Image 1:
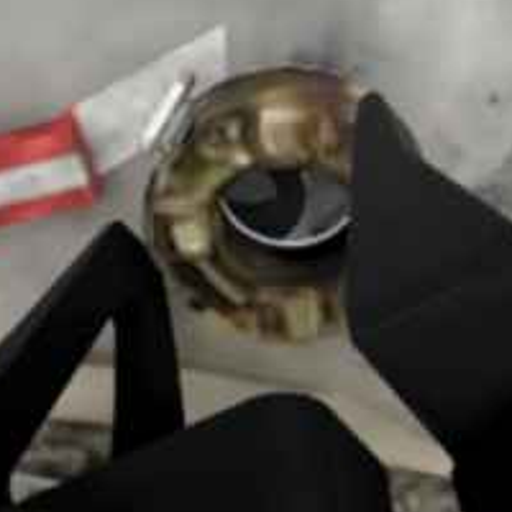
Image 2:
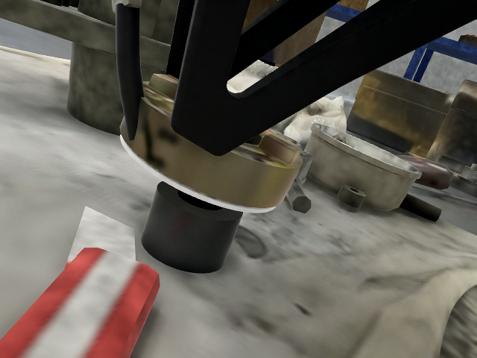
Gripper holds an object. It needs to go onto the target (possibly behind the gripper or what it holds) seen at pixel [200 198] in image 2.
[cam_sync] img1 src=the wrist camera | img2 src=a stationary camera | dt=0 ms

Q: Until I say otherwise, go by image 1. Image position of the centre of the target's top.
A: (243, 195)

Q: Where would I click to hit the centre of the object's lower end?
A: (290, 183)

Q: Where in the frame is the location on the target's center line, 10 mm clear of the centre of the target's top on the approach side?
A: (239, 218)

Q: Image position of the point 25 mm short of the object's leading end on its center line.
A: (286, 260)

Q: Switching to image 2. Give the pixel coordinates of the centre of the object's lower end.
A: (202, 165)

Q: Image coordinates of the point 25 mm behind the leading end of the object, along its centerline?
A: (236, 91)

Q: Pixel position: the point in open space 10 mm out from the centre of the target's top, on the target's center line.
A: (211, 167)

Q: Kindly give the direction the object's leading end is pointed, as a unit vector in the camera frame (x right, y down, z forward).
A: [-0.43, 0.85, 0.31]

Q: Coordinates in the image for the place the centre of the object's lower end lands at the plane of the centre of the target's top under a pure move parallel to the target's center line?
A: (195, 183)

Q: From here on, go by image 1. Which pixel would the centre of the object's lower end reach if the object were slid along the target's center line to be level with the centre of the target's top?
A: (290, 169)

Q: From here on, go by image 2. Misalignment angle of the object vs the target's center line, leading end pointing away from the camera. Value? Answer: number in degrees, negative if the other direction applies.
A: 2

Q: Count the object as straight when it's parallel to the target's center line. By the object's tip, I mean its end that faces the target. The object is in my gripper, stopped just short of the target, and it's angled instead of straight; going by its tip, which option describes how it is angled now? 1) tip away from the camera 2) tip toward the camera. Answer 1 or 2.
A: 1

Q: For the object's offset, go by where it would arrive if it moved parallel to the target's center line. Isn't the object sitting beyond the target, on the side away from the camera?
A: Yes

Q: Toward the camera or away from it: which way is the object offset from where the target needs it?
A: Away

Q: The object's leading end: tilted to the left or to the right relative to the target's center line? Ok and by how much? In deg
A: 6° left

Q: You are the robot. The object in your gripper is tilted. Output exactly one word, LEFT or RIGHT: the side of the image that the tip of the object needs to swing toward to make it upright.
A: RIGHT

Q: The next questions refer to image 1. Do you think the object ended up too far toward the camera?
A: Yes

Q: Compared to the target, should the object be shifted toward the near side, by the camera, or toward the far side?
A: Toward the far side, 7 mm.
